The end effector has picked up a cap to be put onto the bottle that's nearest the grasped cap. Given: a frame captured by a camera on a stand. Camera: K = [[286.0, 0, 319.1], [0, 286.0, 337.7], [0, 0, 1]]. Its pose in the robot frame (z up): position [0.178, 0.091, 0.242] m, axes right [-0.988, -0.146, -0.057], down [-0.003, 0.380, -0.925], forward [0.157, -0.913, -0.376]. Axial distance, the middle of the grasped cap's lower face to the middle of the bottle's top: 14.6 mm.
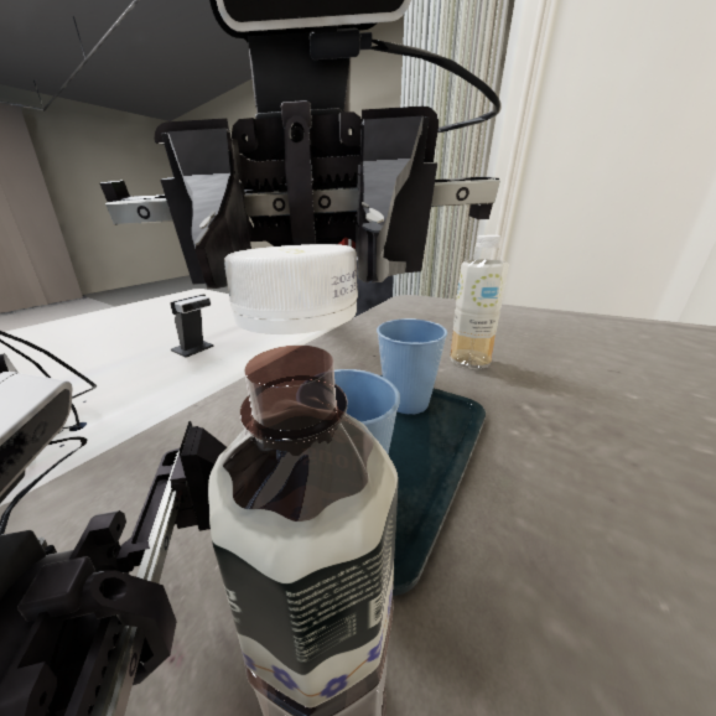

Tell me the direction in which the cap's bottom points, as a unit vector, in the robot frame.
[0.01, 0.00, -1.00]
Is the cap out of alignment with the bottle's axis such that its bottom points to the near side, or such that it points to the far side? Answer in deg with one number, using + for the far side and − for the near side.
0
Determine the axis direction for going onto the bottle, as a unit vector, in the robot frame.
[0.00, 0.00, -1.00]
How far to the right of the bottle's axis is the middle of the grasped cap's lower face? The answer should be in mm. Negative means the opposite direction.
3
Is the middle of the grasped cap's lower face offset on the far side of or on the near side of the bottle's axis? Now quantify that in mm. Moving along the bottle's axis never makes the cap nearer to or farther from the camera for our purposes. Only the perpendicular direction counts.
near side, 2 mm
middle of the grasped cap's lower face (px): (296, 313)
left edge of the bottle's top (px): (243, 367)
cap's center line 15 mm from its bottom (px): (290, 250)
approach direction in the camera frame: [0.06, 0.92, 0.38]
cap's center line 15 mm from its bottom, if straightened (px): (290, 250)
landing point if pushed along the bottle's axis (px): (300, 365)
